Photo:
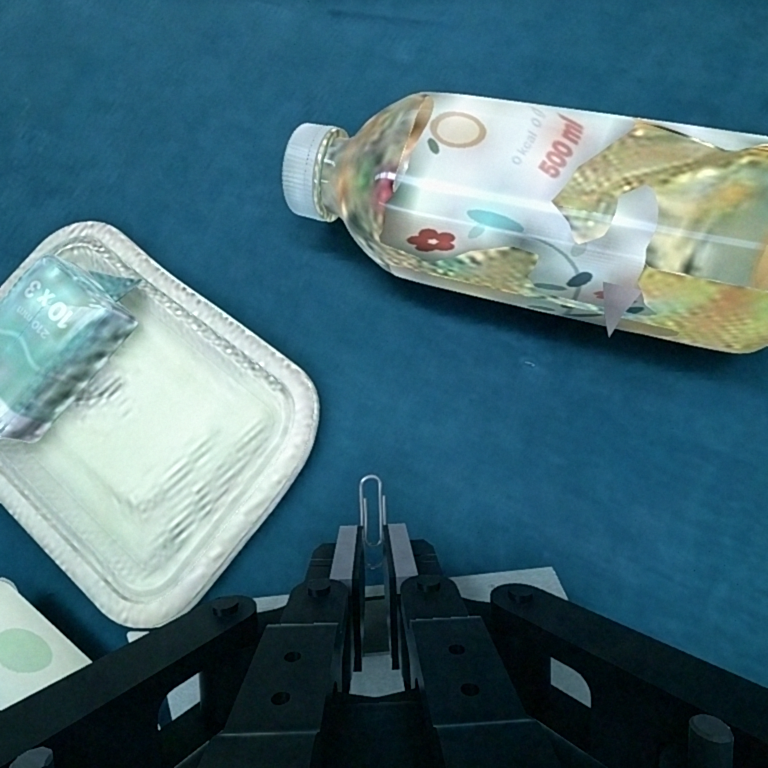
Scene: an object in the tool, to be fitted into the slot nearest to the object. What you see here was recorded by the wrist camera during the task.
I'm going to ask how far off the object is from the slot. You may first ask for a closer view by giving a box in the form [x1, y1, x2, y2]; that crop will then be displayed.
[270, 470, 450, 650]
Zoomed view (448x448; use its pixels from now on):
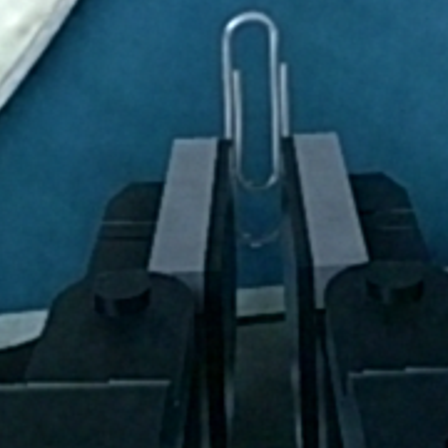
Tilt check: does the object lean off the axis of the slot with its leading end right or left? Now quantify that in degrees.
Left, 8°
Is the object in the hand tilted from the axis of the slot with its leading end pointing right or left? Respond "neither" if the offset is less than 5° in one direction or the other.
Left
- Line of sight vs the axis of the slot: 62°
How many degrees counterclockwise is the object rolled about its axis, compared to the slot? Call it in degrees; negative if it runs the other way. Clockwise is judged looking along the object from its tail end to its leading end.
25
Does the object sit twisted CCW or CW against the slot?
It sits twisted 25° CCW.
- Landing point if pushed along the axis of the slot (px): [277, 335]
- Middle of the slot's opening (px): [254, 319]
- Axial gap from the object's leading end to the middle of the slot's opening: 0.012 m
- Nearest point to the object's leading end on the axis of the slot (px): [239, 231]
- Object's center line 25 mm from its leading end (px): [254, 41]
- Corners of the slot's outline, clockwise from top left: [219, 318], [292, 310], [290, 321], [216, 328]
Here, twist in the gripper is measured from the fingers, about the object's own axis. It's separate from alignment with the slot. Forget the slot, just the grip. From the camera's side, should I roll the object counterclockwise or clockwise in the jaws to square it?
clockwise
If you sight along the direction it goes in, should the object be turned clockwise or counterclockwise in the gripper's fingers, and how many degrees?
Clockwise, 17 degrees
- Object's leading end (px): [261, 244]
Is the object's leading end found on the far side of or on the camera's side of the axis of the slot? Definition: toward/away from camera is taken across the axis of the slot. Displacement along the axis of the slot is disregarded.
Camera's side
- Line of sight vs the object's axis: 65°
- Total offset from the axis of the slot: 0.005 m
